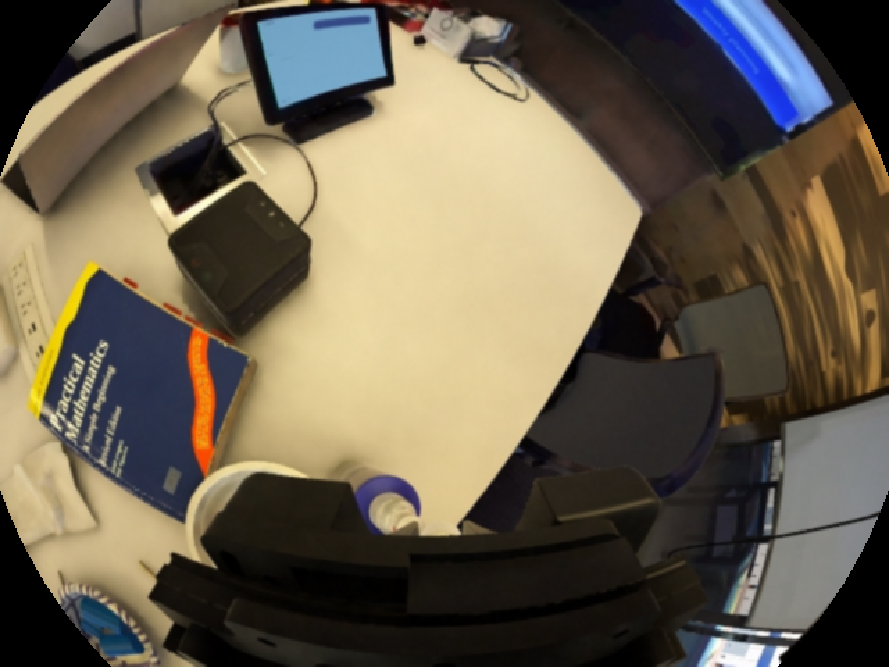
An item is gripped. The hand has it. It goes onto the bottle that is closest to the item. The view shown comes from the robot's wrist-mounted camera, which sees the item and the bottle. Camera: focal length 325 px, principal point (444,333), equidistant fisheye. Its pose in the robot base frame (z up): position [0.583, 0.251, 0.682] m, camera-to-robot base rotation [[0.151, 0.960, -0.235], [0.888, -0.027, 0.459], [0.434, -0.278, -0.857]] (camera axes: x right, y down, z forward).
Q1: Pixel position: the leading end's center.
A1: (441,540)
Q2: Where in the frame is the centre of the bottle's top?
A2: (411,529)
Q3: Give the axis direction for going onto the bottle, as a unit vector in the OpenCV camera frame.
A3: [-0.43, 0.28, 0.86]
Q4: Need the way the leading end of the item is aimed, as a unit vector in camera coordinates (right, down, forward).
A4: [-0.01, 0.43, 0.90]
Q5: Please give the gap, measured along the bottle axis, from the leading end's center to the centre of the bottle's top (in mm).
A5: 18
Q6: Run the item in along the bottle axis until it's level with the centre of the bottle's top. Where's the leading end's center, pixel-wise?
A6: (428,532)
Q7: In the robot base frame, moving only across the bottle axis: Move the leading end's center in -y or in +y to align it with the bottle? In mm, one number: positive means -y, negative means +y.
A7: 9
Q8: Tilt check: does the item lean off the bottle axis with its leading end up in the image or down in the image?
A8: down
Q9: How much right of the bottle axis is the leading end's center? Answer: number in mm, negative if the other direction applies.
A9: 10
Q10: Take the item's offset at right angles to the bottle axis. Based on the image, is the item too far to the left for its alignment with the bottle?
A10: No
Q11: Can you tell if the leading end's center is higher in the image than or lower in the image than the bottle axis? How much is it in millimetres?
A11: 3 mm lower
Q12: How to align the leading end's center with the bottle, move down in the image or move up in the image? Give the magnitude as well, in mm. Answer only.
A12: 3 mm up
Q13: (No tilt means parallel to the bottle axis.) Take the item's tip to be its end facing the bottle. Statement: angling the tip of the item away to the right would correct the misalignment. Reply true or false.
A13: false
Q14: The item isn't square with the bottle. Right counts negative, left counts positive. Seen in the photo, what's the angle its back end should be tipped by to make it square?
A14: -25°
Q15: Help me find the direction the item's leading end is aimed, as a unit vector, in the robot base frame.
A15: [0.20, 0.39, -0.90]
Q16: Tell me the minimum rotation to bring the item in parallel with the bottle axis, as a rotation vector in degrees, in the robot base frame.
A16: [-23, 12, 0]
